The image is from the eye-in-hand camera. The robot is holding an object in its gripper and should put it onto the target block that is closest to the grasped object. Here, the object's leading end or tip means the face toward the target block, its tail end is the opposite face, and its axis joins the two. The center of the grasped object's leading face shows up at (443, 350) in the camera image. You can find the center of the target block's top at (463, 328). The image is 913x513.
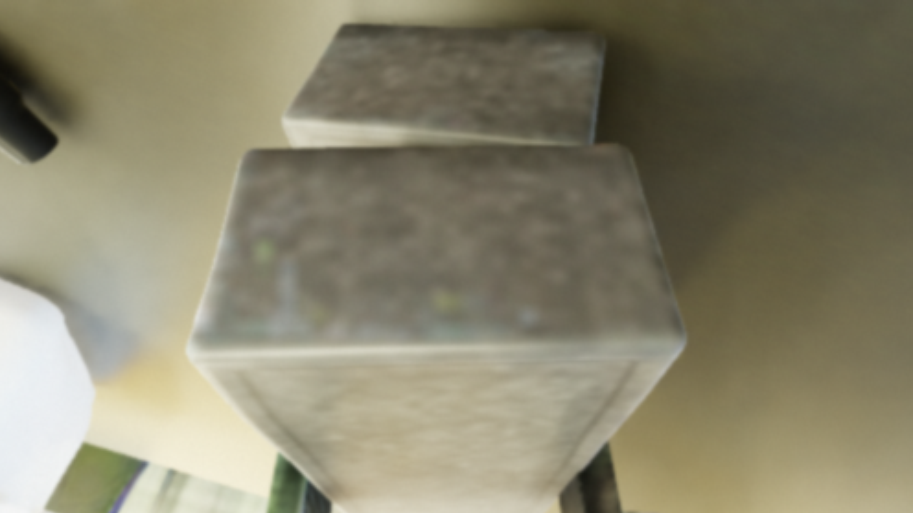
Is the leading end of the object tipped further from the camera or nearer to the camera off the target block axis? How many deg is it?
Further, 2°
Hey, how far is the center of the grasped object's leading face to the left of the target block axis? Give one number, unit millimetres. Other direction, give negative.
+3.2
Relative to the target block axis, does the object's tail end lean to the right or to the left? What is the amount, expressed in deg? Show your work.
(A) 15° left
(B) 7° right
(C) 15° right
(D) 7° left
Leading end at (443, 350)
20 mm back along its center line: (445, 439)
If it were straight, that would be at (419, 437)
The difference has a component of 25.5 px to the right
At about 4.86 px/mm, that's 25.5 / 4.86 = 5.2 mm
Its tail end leans asin(5.2 / 20) = 15° that way, so its leading end points to the left
So: C
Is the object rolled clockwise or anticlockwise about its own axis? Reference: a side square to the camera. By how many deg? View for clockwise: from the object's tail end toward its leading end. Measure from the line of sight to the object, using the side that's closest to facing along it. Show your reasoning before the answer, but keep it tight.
Across its leading end, its midline runs from (333, 353) to (552, 348)
Square to the camera, that would run from (333, 352) to (552, 348)
So it's rolled about 0°
So: 0°
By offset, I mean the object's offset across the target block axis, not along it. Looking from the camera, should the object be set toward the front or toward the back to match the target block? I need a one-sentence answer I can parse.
It should be set toward the back.
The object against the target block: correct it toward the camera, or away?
away
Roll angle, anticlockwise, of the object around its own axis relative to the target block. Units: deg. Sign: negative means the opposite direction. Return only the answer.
-7
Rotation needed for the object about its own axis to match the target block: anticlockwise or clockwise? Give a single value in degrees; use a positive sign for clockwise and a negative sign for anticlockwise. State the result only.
-7
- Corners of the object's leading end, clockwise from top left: (240, 141), (631, 137), (522, 431), (369, 435)
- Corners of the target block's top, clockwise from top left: (272, 114), (596, 142), (555, 430), (411, 401)
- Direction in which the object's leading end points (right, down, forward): [-0.03, -0.83, 0.56]
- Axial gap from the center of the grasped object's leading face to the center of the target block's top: 9.9 mm
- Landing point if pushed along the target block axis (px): (454, 313)
